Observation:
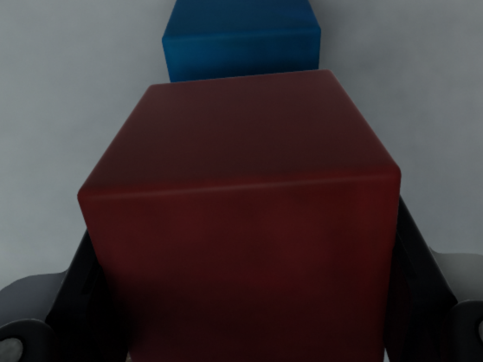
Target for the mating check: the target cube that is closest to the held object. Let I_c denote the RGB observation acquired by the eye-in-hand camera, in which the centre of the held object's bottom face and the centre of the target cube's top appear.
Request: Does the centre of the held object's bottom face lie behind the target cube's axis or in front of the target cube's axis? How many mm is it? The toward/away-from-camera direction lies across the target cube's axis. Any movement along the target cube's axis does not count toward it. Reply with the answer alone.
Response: 2.3 mm behind

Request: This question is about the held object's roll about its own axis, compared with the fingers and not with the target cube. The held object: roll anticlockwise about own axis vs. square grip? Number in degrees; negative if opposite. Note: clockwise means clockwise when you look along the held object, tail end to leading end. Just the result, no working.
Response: +1

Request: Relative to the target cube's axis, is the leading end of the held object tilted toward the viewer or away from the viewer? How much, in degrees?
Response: 13° away

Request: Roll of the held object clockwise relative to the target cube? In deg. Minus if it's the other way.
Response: -2

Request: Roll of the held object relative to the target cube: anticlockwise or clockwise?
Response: Anticlockwise
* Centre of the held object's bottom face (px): (246, 154)
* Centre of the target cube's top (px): (245, 99)
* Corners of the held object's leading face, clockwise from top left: (147, 83), (331, 66), (330, 215), (177, 225)
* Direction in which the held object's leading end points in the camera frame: [0.01, -0.41, 0.91]
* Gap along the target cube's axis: 24.9 mm
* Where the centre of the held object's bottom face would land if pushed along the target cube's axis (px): (245, 105)
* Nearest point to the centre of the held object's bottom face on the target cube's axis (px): (246, 148)
